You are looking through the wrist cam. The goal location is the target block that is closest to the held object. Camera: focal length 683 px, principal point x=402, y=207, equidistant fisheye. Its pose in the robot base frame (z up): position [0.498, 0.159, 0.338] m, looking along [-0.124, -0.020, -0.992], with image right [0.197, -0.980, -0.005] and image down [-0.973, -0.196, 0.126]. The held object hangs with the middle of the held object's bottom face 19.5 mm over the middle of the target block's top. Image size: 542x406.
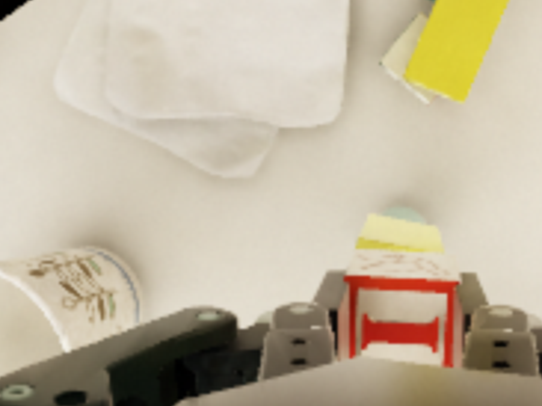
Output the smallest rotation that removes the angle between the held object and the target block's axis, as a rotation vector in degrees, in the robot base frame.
[1, 2, 0]
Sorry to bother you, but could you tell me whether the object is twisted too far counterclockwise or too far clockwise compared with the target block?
Counterclockwise
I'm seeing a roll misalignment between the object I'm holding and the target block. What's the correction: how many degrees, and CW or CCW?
9° CW
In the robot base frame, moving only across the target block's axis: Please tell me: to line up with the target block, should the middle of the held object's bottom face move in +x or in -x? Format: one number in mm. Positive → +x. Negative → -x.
-2.3
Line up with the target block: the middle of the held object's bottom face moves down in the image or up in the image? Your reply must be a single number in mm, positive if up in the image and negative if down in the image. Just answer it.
-1.7
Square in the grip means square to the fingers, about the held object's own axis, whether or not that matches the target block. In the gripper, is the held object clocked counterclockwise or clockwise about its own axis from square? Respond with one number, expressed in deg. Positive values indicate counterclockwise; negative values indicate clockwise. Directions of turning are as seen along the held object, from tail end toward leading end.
-2
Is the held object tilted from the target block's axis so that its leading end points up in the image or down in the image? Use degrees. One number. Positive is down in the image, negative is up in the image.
-2
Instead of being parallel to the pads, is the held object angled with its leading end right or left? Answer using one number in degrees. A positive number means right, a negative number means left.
1
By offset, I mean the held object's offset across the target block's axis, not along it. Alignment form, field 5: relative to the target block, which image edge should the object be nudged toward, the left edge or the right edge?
Left edge
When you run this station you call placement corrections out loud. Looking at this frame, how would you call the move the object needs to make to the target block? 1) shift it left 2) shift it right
1
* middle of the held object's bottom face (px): x=403, y=299
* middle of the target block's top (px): x=393, y=289
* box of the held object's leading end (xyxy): [351, 248, 456, 348]
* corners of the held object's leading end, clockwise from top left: x=354, y=248, x=456, y=253, x=449, y=348, x=351, y=343
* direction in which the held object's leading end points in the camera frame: [0.03, -0.16, 0.99]
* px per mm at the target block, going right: 3.1
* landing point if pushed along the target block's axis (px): x=403, y=284
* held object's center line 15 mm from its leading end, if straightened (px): x=402, y=313
